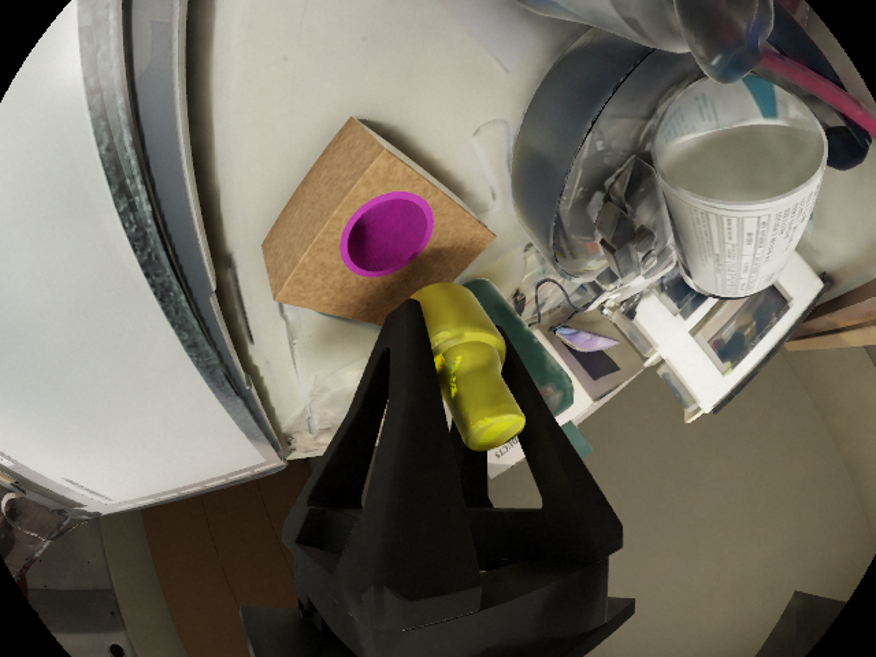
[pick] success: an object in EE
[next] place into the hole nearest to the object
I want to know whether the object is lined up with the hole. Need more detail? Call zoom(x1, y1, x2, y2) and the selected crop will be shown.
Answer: zoom(300, 150, 670, 520)
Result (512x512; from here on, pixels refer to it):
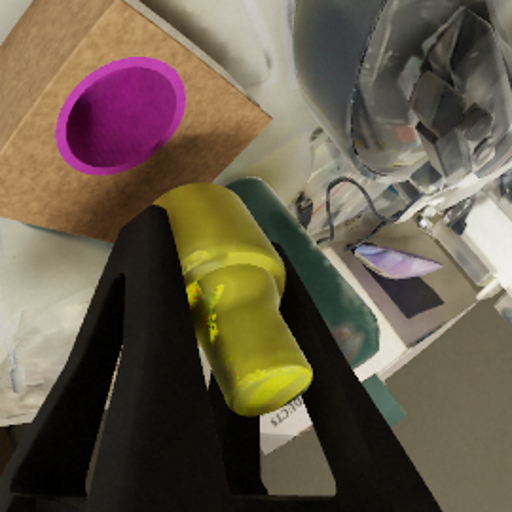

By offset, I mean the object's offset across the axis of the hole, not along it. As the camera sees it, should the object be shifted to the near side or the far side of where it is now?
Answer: the near side

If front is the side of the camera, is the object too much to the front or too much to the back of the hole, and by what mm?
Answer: Too much to the back, 19 mm.

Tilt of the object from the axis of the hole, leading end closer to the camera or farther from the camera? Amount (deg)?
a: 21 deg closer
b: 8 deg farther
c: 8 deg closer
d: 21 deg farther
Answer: d

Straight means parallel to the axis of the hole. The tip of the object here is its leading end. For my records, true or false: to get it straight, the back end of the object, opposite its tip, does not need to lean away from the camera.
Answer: False

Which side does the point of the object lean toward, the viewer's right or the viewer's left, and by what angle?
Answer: The viewer's right, 4°

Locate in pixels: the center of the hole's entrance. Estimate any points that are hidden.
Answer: (122, 120)

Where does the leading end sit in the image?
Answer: (190, 232)

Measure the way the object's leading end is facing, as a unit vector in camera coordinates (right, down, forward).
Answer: [-0.29, -0.59, 0.76]

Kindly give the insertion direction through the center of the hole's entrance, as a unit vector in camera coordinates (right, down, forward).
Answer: [-0.48, -0.74, 0.48]

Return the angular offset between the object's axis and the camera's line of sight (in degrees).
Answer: 39 deg

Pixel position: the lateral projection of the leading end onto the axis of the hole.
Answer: (170, 191)

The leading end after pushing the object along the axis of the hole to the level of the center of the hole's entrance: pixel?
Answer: (145, 164)

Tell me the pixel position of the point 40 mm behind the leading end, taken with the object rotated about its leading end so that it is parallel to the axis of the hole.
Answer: (281, 371)

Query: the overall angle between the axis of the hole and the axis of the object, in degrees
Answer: 21 deg
